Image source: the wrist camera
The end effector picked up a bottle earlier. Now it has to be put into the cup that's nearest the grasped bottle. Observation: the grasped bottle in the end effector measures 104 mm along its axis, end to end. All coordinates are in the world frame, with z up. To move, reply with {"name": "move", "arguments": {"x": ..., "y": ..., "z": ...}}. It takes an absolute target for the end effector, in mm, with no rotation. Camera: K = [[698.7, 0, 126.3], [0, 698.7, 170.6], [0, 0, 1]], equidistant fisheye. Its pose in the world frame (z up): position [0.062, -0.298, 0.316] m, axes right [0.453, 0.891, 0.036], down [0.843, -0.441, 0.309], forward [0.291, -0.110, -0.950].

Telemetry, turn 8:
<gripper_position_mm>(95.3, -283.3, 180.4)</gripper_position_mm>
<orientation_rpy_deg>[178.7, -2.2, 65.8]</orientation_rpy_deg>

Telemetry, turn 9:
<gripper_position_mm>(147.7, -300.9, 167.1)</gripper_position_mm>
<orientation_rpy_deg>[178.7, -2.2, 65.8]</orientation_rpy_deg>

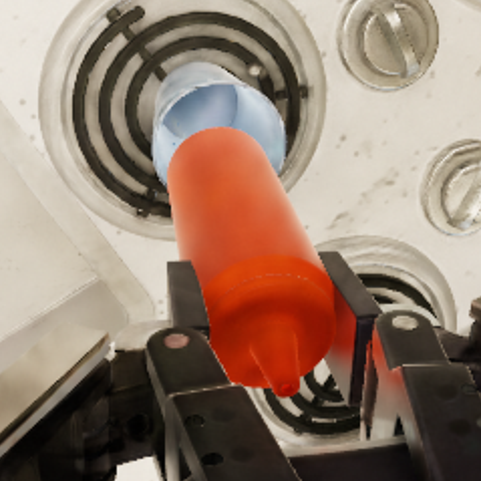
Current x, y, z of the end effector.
(147.7, -300.9, 167.1)
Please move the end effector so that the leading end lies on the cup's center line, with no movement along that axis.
{"name": "move", "arguments": {"x": 147.6, "y": -296.0, "z": 167.1}}
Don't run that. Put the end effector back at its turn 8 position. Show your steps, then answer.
Now at (147.7, -300.9, 167.1)
Move by (-52.4, 17.6, 13.3)
x: 147.7 - 52.4 = 95.3
y: -300.9 + 17.6 = -283.3
z: 167.1 + 13.3 = 180.4
Answer: {"name": "move", "arguments": {"x": 95.3, "y": -283.3, "z": 180.4}}
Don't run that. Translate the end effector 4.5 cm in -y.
{"name": "move", "arguments": {"x": 147.7, "y": -345.9, "z": 167.1}}
